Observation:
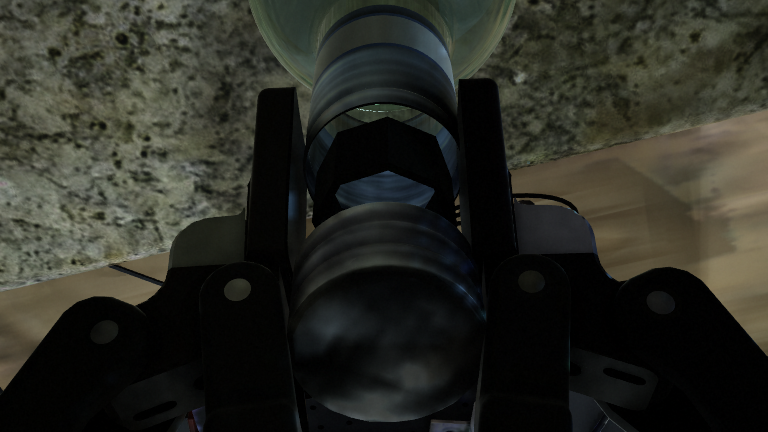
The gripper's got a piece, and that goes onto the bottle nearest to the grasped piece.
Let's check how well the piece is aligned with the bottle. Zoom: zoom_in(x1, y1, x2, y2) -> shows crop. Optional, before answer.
zoom_in(250, 120, 540, 410)
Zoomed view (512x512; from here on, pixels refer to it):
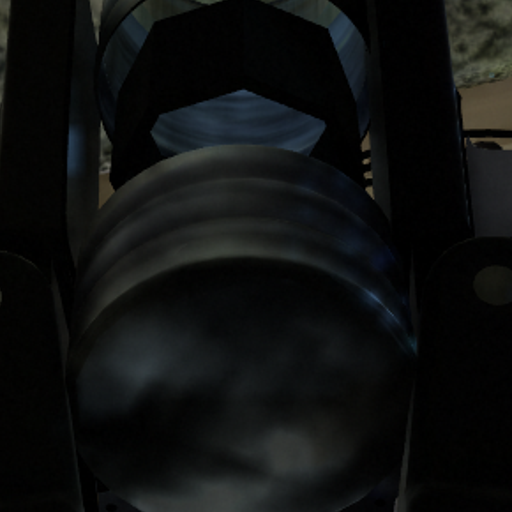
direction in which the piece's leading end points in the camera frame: [-0.02, -0.55, 0.83]
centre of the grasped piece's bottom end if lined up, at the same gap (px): [238, 249]
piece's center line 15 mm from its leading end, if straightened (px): [240, 391]

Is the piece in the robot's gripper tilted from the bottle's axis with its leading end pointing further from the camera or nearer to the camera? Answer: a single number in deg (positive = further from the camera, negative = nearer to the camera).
2

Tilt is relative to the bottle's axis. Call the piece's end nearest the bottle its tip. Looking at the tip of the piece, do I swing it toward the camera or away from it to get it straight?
Toward
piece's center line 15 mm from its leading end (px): [243, 385]
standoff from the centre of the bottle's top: 9.8 mm
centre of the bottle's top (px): [237, 184]
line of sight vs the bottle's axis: 36°
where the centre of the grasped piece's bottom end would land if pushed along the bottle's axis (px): [238, 210]
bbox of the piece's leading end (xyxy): [76, 138, 400, 398]

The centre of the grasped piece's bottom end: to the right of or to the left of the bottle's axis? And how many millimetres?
right, 0.1 mm
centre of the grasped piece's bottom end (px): [239, 276]

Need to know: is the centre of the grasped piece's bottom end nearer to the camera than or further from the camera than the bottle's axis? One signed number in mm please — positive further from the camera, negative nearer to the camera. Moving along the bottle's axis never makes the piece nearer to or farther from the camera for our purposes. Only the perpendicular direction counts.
3.1

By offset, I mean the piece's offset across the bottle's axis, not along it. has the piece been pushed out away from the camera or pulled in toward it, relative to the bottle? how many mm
pushed out away from the camera, 3.1 mm
